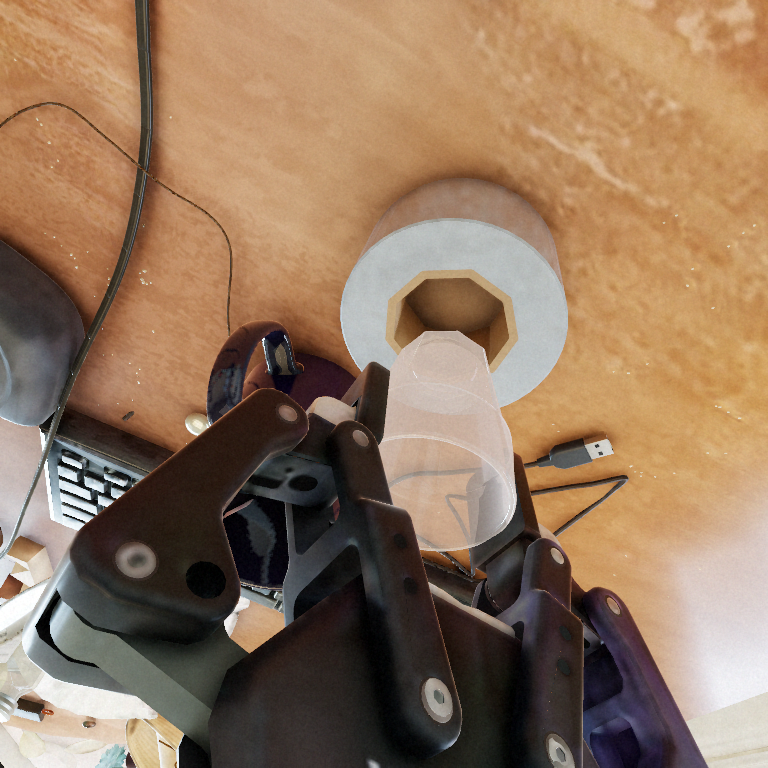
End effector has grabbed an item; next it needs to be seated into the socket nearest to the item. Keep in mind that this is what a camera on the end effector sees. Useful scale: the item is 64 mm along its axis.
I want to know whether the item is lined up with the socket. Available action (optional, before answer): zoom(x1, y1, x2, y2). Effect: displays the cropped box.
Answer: zoom(300, 180, 670, 550)
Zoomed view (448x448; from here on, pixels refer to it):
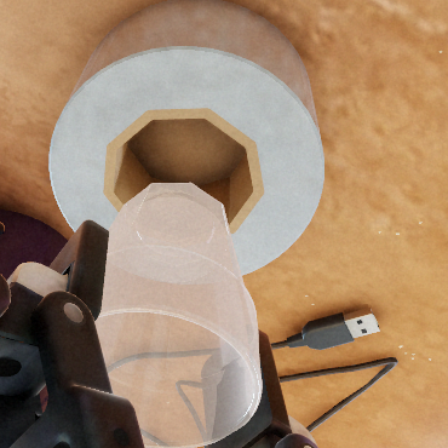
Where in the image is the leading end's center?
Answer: (174, 225)
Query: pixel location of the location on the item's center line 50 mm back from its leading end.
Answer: (157, 343)
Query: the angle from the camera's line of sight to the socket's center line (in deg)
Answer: 31 degrees
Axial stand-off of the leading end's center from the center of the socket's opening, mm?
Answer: 23 mm
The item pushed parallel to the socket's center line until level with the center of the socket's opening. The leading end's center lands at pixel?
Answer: (180, 185)
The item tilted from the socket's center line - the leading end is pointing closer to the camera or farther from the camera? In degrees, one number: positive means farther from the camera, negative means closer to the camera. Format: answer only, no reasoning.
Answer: -2
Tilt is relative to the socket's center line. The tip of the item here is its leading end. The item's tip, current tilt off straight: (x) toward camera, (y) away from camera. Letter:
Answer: x
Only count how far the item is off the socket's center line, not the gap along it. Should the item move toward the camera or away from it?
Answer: toward
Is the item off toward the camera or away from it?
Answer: away
